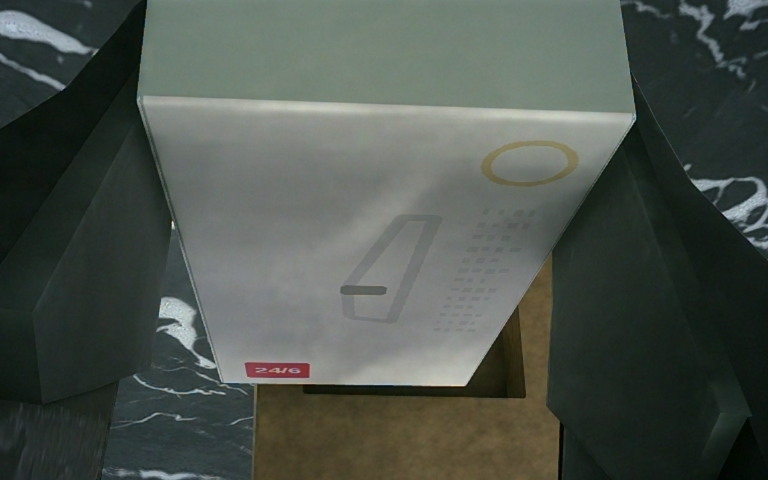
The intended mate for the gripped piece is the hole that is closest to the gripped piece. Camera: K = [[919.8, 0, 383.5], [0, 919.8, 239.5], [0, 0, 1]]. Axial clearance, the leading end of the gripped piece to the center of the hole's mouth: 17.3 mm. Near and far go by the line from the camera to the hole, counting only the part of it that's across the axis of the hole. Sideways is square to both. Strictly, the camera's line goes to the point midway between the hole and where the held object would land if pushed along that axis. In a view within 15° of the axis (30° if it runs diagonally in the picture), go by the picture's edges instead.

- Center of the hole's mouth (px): (413, 324)
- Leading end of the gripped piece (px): (345, 308)
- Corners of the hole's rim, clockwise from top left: (304, 253), (514, 261), (526, 398), (302, 394)
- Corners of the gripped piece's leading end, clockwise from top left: (229, 234), (459, 239), (466, 386), (220, 384)
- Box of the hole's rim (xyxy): [302, 253, 526, 398]
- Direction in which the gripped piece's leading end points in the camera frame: [-0.08, 0.40, 0.91]
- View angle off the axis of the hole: 22 deg
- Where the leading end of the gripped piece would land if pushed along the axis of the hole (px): (337, 333)
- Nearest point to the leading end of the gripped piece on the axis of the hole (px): (427, 299)

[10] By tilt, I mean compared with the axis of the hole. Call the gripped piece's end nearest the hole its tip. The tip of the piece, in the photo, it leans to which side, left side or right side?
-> right

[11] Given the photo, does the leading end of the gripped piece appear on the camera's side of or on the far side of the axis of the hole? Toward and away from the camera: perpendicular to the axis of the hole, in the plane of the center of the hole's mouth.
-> Camera's side
